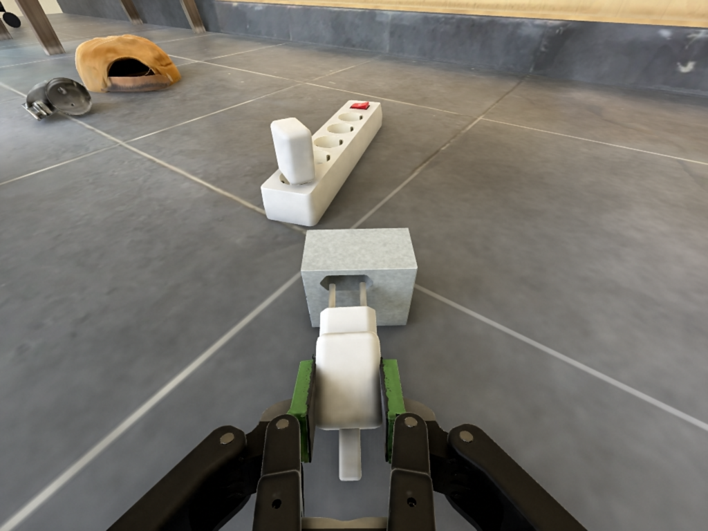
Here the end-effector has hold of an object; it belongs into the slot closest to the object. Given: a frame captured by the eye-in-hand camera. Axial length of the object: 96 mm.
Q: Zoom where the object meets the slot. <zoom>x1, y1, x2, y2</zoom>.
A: <zoom>190, 170, 520, 500</zoom>
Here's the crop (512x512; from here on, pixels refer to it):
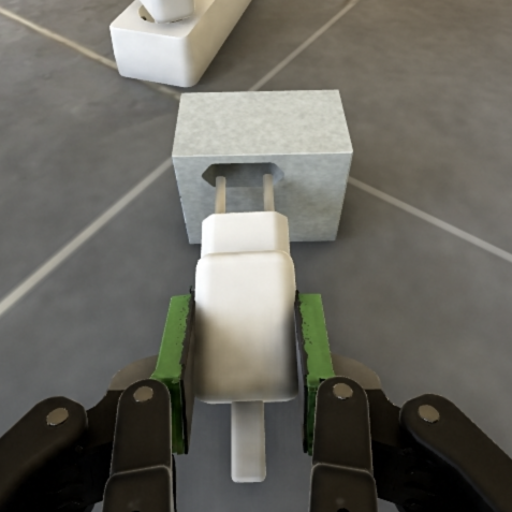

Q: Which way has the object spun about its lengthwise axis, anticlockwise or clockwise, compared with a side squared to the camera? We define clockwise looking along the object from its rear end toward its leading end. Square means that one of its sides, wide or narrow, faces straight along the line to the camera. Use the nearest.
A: anticlockwise

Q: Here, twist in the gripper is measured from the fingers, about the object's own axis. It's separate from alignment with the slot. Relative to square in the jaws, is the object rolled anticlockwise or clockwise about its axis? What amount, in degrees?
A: anticlockwise, 3°

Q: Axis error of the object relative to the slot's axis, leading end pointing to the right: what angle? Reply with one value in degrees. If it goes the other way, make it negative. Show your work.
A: Leading end at (244, 177)
50 mm back along its center line: (246, 310)
If it were straight, that would be at (244, 298)
The difference has a component of 1.9 px to the right
At about 3.12 px/mm, that's 1.9 / 3.12 = 0.6 mm
Its rear end leans asin(0.6 / 50) = 1° that way, so its leading end points to the left
So: -1

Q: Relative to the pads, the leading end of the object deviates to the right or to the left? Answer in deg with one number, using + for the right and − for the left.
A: -1

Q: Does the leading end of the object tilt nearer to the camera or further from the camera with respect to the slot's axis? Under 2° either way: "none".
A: nearer

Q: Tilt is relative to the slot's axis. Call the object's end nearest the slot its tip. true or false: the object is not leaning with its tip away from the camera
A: true

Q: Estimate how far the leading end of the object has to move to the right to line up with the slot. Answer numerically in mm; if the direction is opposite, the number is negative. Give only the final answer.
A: -0.4
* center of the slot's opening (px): (243, 175)
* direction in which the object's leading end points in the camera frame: [-0.03, -0.85, 0.53]
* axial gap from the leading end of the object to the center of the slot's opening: 0.9 mm
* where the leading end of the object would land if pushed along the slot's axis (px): (244, 175)
